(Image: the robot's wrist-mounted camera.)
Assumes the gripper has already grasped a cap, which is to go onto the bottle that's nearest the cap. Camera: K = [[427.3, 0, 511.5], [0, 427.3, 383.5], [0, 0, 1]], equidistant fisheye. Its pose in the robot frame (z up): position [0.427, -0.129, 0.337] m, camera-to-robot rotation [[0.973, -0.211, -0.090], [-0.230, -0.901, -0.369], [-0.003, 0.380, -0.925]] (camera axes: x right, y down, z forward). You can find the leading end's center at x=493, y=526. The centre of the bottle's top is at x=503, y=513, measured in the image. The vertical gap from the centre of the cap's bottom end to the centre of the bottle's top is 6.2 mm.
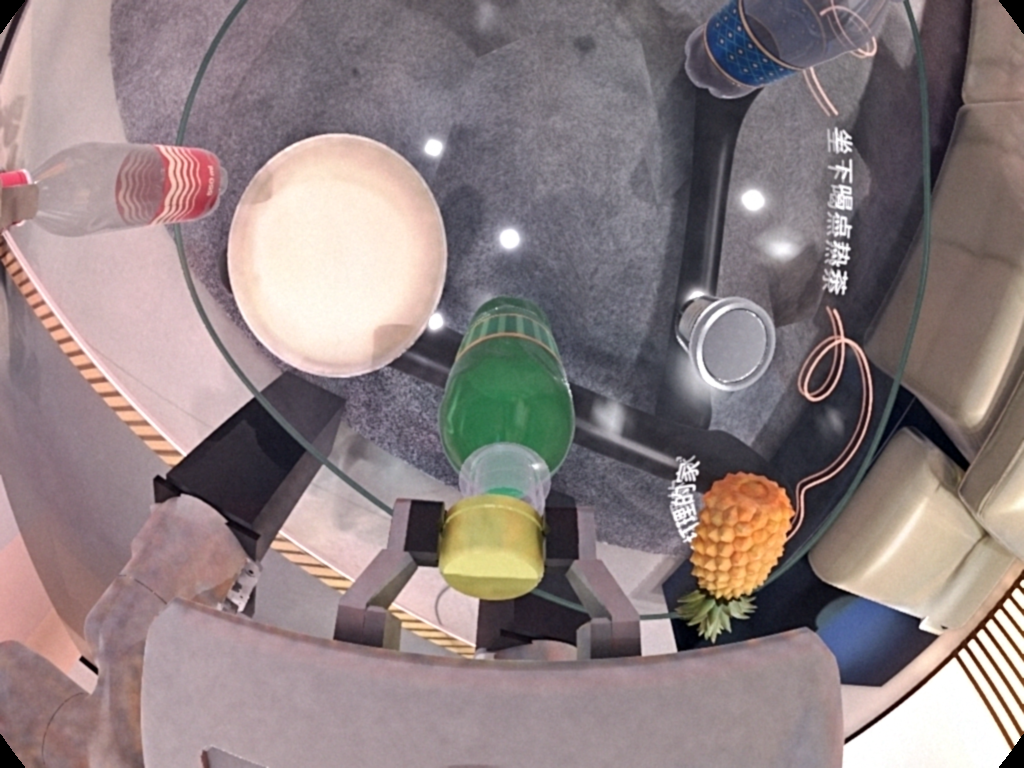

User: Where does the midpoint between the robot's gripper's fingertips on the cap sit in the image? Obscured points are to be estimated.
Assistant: x=494, y=506
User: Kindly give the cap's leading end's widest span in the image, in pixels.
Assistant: 98 px
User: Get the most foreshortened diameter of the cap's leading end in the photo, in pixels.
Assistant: 58 px
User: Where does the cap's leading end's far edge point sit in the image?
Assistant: x=492, y=553
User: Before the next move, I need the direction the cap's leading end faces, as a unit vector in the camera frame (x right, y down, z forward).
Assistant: [0.02, -0.56, 0.83]
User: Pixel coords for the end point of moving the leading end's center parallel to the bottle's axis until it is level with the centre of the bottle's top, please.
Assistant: x=494, y=514
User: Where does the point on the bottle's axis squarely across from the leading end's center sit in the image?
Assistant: x=503, y=526
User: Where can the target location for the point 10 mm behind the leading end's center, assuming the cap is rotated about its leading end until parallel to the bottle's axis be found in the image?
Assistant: x=492, y=548
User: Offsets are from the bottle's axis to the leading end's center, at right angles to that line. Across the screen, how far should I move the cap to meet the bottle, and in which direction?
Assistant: 3.1 mm to the right
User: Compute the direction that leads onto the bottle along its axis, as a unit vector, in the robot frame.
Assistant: [0.00, 0.00, -1.00]
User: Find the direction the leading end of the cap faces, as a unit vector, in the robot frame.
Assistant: [0.06, 0.19, -0.98]
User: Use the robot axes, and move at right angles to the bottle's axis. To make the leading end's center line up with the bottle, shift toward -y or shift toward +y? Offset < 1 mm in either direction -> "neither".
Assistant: neither
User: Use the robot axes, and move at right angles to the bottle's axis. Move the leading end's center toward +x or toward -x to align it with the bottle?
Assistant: +x
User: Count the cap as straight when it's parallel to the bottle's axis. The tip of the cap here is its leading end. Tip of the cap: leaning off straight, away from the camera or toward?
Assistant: Toward
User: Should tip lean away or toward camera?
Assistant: away
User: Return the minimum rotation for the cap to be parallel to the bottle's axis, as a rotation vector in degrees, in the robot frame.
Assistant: [-11, 3, 0]
